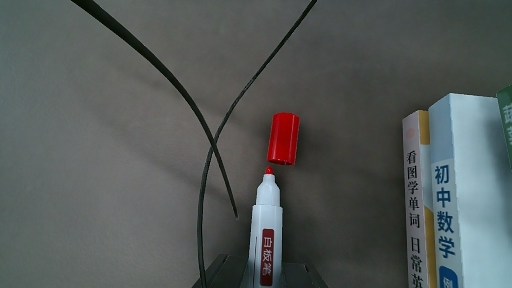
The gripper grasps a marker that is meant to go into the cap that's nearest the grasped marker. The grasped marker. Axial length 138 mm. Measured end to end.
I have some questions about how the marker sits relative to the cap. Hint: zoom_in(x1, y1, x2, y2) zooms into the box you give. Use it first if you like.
zoom_in(200, 130, 300, 230)
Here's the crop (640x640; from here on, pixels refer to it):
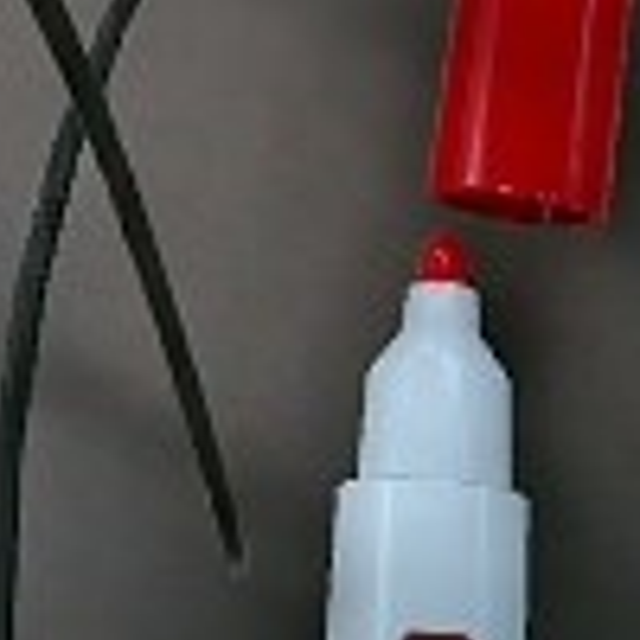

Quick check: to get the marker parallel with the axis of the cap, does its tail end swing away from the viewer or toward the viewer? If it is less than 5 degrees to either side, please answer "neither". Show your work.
If it were straight, the marker would be seen about 82° from end-on
It's seen about 71° from end-on
Its tail end leans 82 - 71 = 11° toward the viewer, so its leading end points away from the viewer
So: Away

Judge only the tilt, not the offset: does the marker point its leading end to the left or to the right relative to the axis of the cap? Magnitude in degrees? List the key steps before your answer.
Leading end at [445, 231]
30 mm back along its center line: [429, 563]
If it were straight, that would be at [399, 559]
The difference has a component of 30.7 px to the right
At about 11.4 px/mm, that's 30.7 / 11.4 = 2.7 mm
Its tail end leans asin(2.7 / 30) = 5° that way, so its leading end points to the left
So: Left, 5 degrees
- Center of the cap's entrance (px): [515, 209]
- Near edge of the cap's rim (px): [519, 197]
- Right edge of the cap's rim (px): [590, 220]
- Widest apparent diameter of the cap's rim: 149 px
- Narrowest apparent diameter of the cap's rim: 24 px
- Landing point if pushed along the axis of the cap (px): [448, 206]
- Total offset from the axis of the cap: 7.1 mm
